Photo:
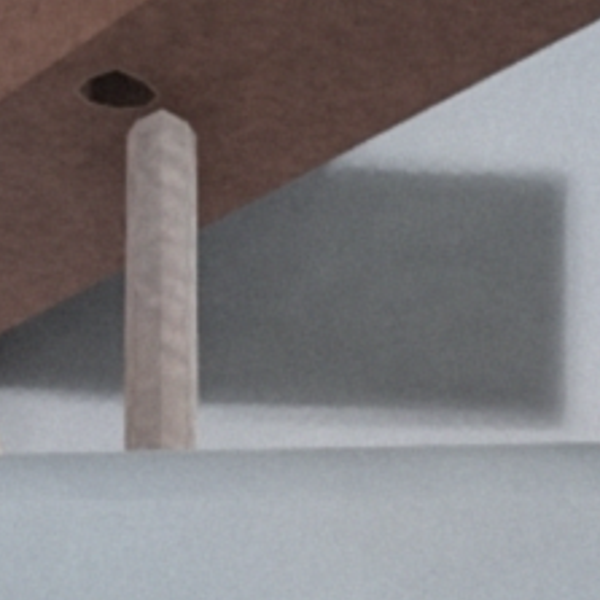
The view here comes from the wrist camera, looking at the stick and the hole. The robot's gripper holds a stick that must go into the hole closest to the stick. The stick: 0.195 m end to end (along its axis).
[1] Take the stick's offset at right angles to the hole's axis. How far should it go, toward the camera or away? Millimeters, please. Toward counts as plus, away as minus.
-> +1.2 mm

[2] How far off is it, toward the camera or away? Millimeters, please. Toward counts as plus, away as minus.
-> -1.2 mm

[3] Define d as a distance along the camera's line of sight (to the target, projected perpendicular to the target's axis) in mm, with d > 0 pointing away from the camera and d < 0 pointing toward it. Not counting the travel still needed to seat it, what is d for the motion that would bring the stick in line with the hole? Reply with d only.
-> -1.2

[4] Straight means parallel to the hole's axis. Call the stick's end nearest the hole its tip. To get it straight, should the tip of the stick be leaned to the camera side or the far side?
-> Lean it 9° to the camera side.

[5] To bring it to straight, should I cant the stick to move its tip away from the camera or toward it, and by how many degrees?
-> Tip toward the camera, 9°

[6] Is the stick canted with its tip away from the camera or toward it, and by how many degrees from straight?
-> Tip away from the camera, 9°

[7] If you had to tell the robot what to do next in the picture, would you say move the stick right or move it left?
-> I'd say move it left.

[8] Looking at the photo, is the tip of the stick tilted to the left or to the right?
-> To the left.
